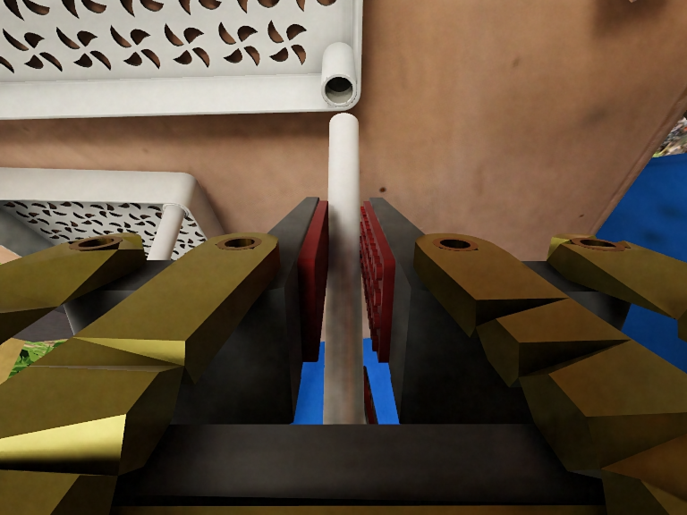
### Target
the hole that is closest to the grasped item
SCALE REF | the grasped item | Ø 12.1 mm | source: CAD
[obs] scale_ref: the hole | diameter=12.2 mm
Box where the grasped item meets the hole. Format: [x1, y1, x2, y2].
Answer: [280, 0, 450, 170]
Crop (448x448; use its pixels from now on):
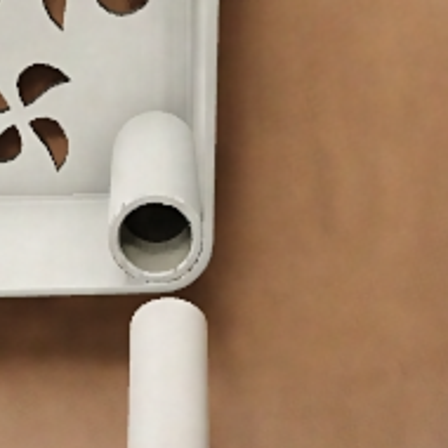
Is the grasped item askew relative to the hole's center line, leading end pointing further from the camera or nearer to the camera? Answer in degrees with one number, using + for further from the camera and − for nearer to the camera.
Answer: -9
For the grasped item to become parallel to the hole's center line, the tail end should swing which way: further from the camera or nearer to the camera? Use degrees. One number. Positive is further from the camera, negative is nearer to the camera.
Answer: -9
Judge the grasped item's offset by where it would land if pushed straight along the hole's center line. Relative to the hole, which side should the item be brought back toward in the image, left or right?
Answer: Left
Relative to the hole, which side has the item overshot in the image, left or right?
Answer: Right
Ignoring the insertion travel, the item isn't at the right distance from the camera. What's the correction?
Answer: Bring it closer to the camera.
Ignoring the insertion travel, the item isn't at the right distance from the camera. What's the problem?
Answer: It's too far from the camera.
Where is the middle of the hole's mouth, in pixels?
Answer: [155, 240]
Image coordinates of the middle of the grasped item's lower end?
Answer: [168, 326]
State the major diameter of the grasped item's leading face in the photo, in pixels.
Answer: 76 px
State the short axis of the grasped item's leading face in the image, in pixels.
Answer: 57 px
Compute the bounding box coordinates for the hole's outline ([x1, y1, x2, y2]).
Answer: [119, 204, 192, 274]
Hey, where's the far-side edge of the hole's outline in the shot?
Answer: [156, 274]
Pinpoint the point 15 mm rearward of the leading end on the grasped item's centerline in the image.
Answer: [168, 403]
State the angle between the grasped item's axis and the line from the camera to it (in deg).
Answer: 46°
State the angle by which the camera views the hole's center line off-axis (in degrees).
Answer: 33°
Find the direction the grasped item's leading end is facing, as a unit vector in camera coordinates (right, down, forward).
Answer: [0.00, -0.94, 0.35]
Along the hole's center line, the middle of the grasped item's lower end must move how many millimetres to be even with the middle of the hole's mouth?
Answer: 18.9 mm
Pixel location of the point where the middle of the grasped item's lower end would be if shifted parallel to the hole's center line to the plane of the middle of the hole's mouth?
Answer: [168, 253]
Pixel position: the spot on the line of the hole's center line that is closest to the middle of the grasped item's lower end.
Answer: [155, 314]
